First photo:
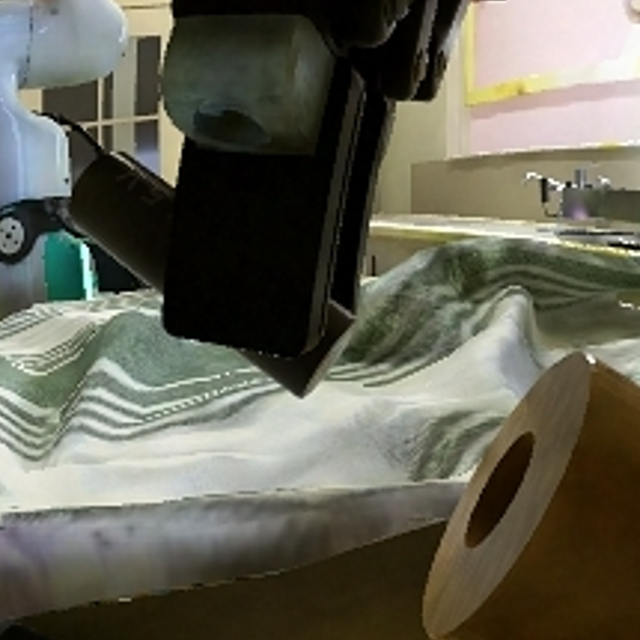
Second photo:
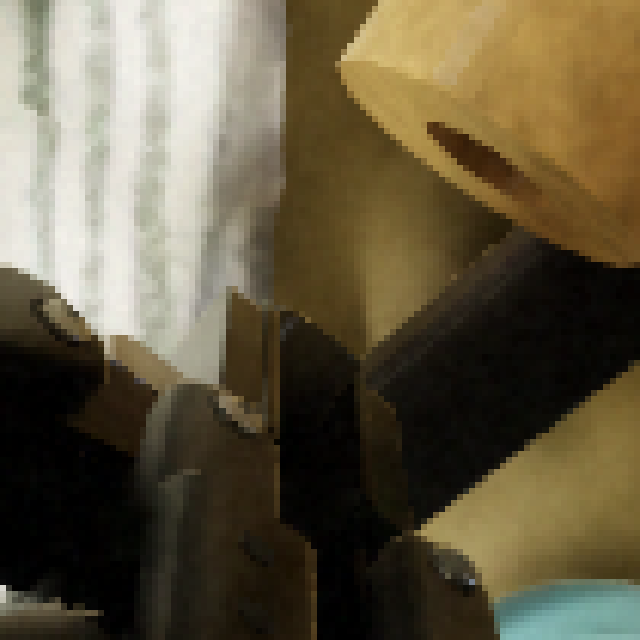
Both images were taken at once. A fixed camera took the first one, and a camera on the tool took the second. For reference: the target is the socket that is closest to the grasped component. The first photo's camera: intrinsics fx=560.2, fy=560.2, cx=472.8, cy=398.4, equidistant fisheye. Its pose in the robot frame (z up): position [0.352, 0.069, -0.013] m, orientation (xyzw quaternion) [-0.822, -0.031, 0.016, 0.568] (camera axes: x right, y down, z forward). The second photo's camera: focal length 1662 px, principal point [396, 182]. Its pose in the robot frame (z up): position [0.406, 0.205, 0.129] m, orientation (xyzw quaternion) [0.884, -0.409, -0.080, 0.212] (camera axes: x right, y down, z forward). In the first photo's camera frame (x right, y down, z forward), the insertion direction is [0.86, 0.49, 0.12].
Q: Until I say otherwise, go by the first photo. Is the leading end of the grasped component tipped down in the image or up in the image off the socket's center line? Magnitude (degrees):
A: 6° down

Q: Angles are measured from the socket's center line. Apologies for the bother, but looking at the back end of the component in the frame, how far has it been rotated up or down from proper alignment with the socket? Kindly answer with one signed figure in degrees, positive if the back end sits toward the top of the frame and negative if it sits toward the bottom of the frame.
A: +6°

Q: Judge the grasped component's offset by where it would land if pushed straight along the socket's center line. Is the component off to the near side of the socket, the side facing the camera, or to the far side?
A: far

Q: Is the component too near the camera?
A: No

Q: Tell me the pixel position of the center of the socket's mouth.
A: [498, 489]

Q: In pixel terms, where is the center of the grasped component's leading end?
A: [333, 362]

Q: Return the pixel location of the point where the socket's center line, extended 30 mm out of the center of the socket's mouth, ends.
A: [303, 380]

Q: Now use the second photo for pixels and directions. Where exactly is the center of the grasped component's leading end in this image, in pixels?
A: [317, 331]

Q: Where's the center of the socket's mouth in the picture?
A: [487, 165]

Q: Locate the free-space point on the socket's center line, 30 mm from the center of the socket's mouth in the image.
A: [349, 373]

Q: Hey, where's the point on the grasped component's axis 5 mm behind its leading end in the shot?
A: [293, 366]

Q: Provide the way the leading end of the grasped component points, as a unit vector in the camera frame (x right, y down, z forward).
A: [0.54, -0.80, 0.27]

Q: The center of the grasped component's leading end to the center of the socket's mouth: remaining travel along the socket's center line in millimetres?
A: 28.3 mm

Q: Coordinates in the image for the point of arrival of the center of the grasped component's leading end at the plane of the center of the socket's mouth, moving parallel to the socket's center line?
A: [450, 133]

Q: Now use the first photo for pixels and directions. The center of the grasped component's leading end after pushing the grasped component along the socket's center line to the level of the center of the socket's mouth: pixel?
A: [505, 459]
